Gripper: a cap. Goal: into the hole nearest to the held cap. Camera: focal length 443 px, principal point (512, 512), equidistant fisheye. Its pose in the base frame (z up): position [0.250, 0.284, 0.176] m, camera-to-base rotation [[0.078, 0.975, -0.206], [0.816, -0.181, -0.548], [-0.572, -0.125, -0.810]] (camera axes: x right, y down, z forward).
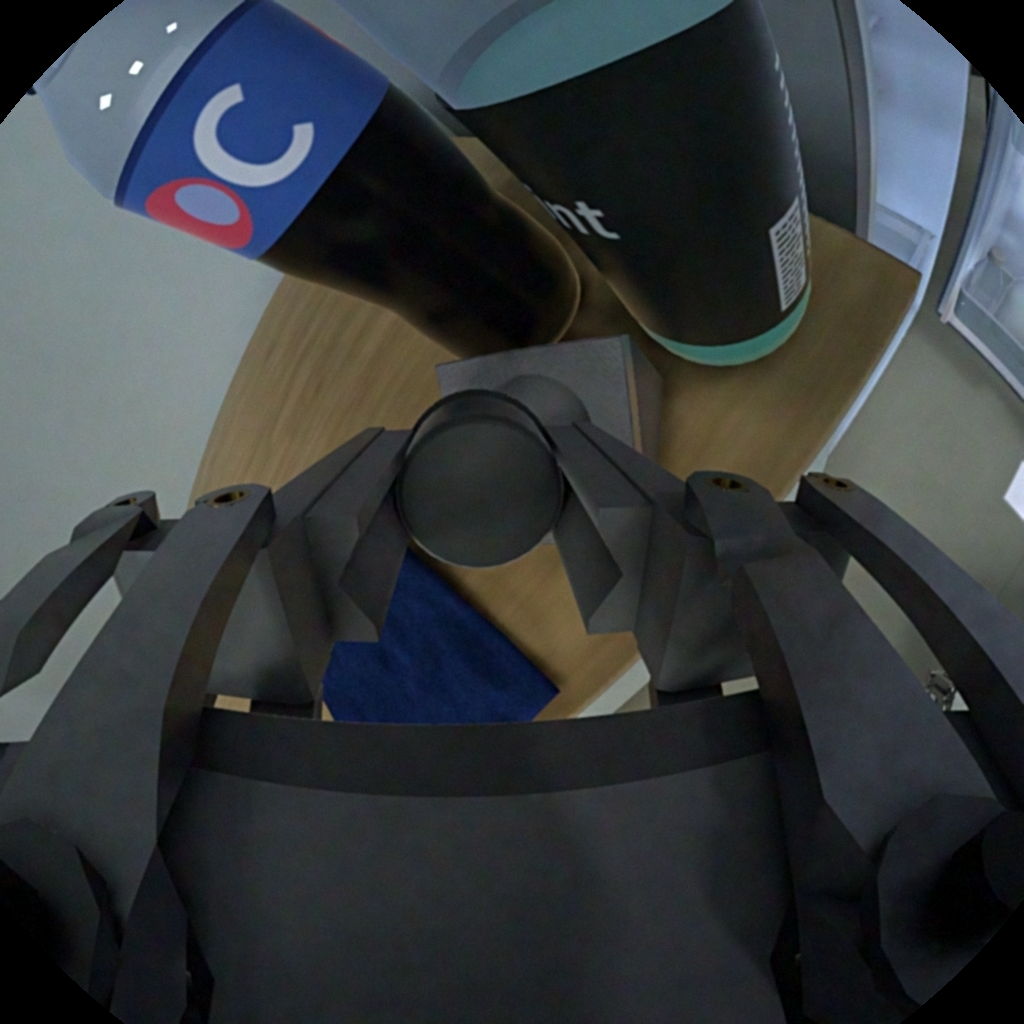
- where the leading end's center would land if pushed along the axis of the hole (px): (516, 433)
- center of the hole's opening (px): (531, 434)
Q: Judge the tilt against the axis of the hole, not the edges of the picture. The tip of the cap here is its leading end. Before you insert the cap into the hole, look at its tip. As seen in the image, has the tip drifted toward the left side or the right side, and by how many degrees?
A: The left side, 23 degrees
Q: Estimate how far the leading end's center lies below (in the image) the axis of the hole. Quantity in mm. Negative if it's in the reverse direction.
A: -0.2
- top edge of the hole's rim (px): (532, 373)
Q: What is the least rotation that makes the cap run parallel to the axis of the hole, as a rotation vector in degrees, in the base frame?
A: [19, -8, -11]
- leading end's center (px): (478, 461)
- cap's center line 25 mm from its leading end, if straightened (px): (432, 497)
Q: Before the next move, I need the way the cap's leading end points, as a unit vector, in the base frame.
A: [-0.58, -0.50, -0.64]
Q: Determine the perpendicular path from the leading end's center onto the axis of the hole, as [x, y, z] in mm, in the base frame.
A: [1.5, 4.7, -1.8]
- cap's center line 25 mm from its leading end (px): (480, 497)
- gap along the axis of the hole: 31.8 mm
